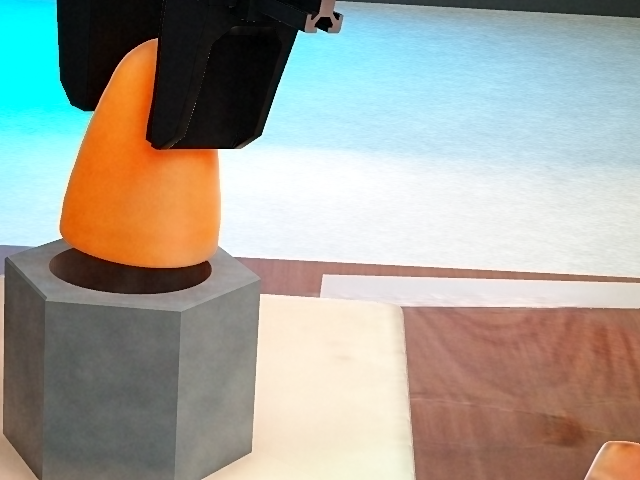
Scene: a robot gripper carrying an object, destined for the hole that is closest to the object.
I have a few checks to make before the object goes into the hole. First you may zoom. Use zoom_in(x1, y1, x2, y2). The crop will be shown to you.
zoom_in(0, 20, 340, 360)
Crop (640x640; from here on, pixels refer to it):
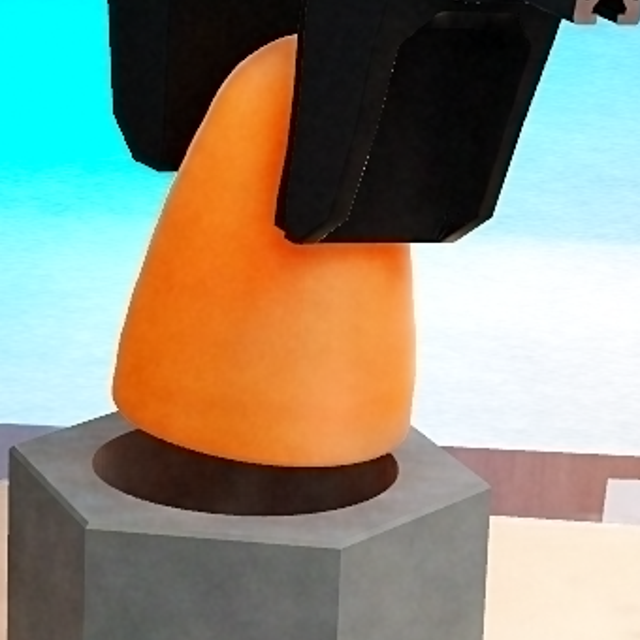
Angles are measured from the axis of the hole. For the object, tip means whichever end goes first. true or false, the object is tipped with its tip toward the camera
false
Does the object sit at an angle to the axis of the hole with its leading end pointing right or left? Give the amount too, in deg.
Left, 5 degrees
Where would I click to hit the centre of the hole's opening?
[249, 463]
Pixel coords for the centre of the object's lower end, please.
[262, 413]
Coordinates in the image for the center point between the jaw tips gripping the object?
[287, 205]
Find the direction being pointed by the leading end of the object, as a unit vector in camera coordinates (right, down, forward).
[-0.15, 0.93, 0.33]
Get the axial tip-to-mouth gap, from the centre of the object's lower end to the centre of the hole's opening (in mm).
6.6 mm
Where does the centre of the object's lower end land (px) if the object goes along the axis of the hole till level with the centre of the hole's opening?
[261, 465]
